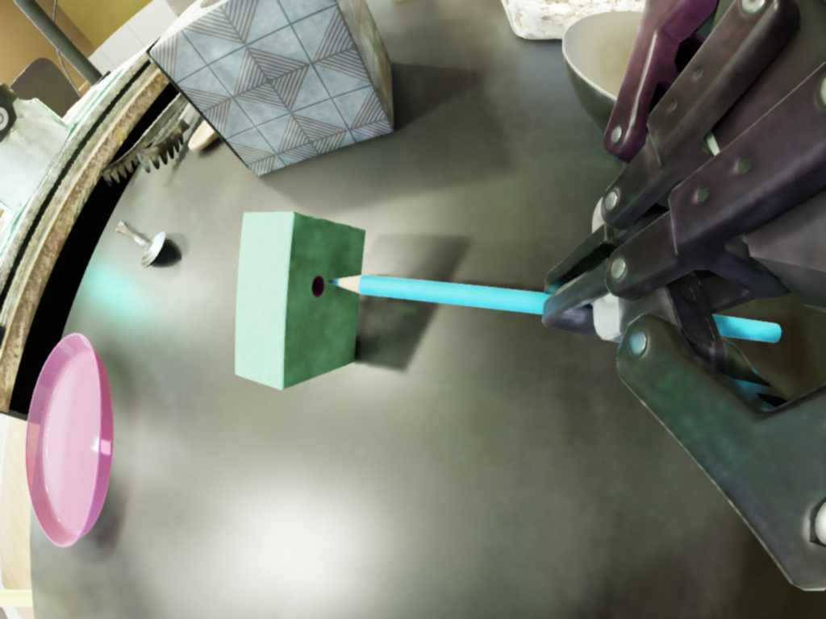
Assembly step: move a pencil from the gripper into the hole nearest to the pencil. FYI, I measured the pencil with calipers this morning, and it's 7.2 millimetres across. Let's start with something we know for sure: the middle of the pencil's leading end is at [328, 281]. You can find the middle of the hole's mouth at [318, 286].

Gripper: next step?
Tilt the pencil's back end 4.3 deg towards the camera, pivoting on its leading end. Move the pencil 2.4 mm down in the image. Then guide it straight in.
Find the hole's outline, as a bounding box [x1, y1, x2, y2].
[312, 276, 323, 296]
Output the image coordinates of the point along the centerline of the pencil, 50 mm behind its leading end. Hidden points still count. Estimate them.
[458, 294]
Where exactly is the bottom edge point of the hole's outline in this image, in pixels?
[316, 296]
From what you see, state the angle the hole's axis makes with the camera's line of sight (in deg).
55.3 deg
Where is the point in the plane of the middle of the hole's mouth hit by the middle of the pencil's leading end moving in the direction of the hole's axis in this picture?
[319, 280]
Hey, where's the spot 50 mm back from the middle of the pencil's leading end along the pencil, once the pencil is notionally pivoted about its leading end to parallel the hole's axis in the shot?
[456, 297]
